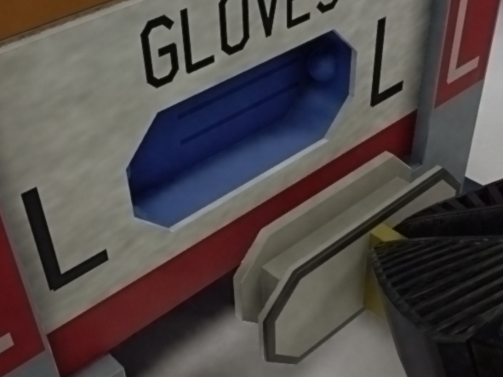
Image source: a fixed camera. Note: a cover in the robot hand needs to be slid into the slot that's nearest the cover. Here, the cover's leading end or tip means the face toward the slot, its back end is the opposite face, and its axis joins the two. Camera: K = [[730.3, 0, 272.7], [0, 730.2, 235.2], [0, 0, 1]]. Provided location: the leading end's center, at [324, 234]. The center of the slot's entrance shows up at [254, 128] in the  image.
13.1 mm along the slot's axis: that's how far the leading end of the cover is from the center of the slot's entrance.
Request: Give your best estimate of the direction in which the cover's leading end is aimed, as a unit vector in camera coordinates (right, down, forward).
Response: [-0.69, -0.47, 0.55]

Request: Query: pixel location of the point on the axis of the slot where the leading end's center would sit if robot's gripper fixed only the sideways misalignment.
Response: [303, 157]

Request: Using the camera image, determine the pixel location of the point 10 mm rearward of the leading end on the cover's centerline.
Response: [360, 258]

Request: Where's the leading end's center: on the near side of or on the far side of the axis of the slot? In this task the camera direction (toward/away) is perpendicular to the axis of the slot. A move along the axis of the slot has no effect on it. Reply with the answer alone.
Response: far side

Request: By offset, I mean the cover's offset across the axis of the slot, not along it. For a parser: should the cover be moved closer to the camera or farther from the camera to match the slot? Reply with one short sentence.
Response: It should be moved closer to the camera.

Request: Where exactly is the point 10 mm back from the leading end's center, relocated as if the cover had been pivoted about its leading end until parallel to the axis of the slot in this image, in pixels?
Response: [361, 258]

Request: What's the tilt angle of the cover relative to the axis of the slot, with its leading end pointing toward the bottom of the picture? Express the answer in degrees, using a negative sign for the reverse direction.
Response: -0.3

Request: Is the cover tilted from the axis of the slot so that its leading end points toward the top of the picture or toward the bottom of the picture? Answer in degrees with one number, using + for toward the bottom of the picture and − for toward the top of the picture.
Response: -0.3

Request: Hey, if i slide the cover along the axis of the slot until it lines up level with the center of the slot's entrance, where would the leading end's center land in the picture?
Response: [279, 206]
